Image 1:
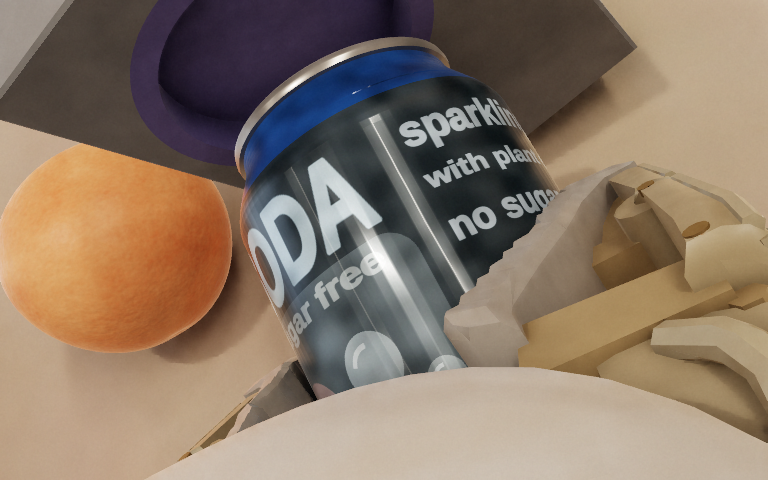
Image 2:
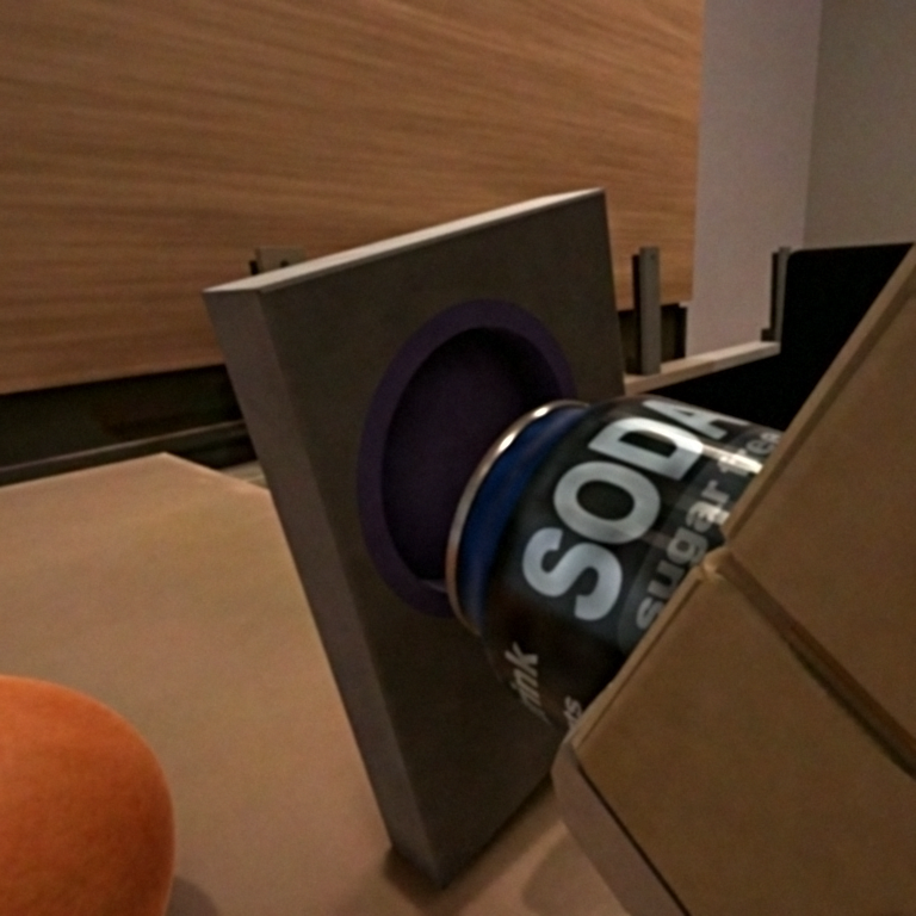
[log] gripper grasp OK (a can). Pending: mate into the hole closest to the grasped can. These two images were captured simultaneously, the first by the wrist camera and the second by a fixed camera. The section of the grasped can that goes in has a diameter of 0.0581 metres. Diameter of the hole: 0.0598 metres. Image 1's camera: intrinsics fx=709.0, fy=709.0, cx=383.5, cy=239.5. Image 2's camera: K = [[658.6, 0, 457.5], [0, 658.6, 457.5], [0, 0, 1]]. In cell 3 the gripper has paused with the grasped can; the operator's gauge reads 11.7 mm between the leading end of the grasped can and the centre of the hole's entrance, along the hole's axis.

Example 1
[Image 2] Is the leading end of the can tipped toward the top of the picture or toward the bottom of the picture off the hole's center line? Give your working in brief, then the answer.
Leading end at (535, 520)
30 mm back along its center line: (657, 579)
If it were straight, that would be at (661, 555)
The difference has a component of 24.8 px toward the bottom of the picture
At about 5.36 px/mm, that's 24.8 / 5.36 = 4.6 mm
Its tail end leans asin(4.6 / 30) = 9° that way, so its leading end points toward the top of the picture
Answer: up
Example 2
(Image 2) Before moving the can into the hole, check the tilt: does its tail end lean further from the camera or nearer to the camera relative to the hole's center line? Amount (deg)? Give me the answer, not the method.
further, 3°
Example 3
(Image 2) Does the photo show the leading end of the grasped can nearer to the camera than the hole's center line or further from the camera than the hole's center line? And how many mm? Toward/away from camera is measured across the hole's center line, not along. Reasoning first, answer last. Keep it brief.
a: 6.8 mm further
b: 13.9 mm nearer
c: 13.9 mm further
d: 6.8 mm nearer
Image 2: leading end at (535, 520), hole at (487, 462)
Image 1: leading end at (343, 116), hole at (291, 63)
Let g be the gap along the axis, d the offset away from image 2's camera, and s the offset downward in image 2
s ≈ 9.9 mm
In image 2 it looks 12.9 mm out along the axis: 0.75 g + 0.67 d - 0.03 s = 12.9
In image 1 it looks 5.5 mm across the axis (right is positive): 0.99 d - 0.12 s = 5.5
Solving: g = 11.6 mm, d = 6.8 mm
Answer: a
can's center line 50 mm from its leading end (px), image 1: (443, 303)
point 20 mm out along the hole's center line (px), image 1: (322, 128)
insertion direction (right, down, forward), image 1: [-0.39, -0.81, 0.45]
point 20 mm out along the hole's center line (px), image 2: (559, 477)
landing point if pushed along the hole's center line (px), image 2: (495, 509)
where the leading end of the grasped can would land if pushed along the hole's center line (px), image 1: (325, 81)
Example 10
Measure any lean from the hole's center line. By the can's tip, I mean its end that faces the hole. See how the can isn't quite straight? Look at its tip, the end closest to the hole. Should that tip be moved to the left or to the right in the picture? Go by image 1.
Right
